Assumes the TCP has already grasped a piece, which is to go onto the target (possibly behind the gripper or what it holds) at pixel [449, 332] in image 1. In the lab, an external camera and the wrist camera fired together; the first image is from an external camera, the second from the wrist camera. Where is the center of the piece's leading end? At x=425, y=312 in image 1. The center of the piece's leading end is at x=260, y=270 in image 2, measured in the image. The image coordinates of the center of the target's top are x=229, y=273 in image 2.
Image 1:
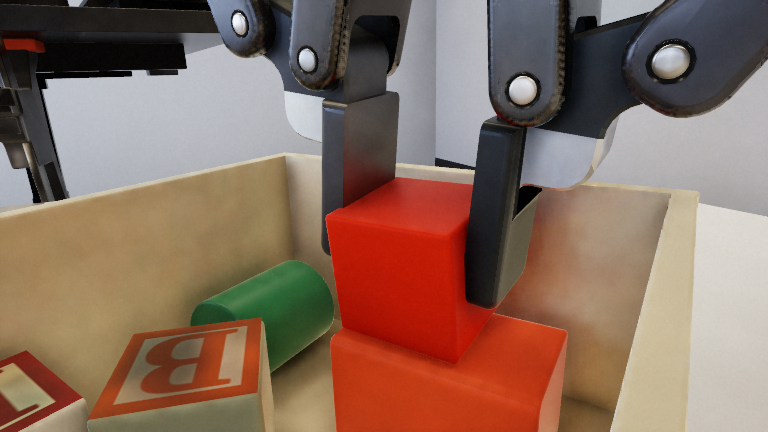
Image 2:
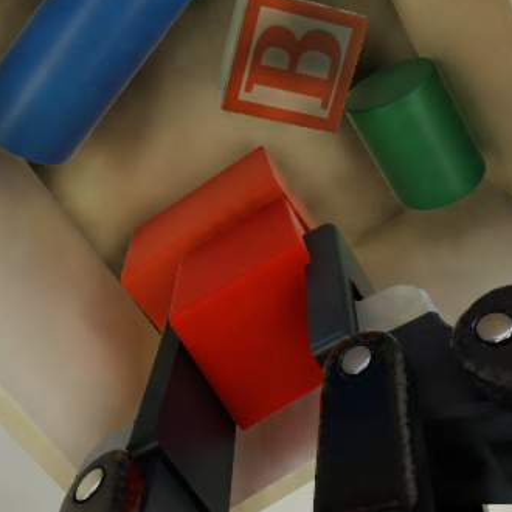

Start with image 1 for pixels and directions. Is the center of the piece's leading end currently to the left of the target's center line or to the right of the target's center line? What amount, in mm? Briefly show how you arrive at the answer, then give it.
Leading end at x=425, y=312, target at x=449, y=332
Gap along the axis ≈ 1.8 mm
Pushed straight on, it lands at x=425, y=319
Its miss has a component of 23.7 px to the left
Scale that way ≈ 4.25 px/mm
Offset = 23.7 / 4.25 = 5.6 mm
Answer: Left, 5.6 mm
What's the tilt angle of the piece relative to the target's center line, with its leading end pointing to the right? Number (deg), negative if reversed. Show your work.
Leading end at x=425, y=312
20 mm back along its center line: x=420, y=237
If it were straight, that would be at x=425, y=234
The difference has a component of 5.3 px to the left
At about 4.4 px/mm, that's 5.3 / 4.4 = 1.2 mm
Its rear end leans asin(1.2 / 20) = 3° that way, so its leading end points to the right
Answer: 3
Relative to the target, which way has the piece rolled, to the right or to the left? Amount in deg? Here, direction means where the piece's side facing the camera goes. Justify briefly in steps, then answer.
Across its leading end, its midline runs from x=375, y=298 to x=483, y=328
Matched to the target, that would run from x=373, y=300 to x=485, y=326
So it's rolled about 4° to the left
Answer: Left, 4°
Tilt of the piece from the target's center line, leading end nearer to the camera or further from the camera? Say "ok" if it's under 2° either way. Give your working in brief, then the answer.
If it were straight, the piece would be seen about 61° from end-on
It's seen about 56° from end-on
Its rear end leans 61 - 56 = 5° nearer to the camera, so its leading end points further from the camera
Answer: Further
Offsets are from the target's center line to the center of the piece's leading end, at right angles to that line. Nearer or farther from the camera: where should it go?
nearer
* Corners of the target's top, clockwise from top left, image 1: x=328, y=336, x=390, y=286, x=569, y=327, x=540, y=404
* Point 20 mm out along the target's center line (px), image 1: x=450, y=251
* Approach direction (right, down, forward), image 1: [0.03, 0.95, 0.30]
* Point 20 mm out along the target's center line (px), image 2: x=233, y=326
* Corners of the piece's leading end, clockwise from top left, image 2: x=179, y=254, x=282, y=193, x=337, y=285, x=238, y=344
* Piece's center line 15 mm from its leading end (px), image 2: x=264, y=301
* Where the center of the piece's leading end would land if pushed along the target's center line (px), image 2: x=259, y=266
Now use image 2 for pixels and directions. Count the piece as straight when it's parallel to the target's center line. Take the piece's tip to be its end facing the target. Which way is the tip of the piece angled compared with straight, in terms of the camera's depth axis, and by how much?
Away from the camera, 6°
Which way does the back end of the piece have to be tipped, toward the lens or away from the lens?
Away from the lens
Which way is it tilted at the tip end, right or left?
right
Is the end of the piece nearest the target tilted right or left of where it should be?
right
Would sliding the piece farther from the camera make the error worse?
No
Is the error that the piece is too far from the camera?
No
